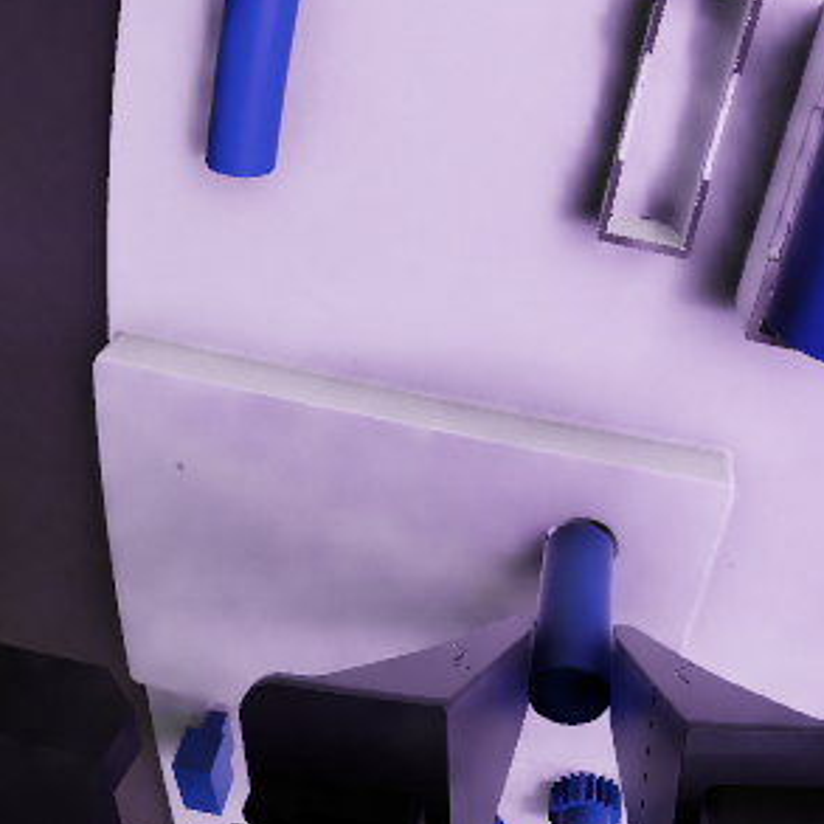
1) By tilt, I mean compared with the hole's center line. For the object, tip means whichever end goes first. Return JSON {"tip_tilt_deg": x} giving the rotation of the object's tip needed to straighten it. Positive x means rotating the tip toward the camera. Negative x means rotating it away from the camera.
{"tip_tilt_deg": 4}
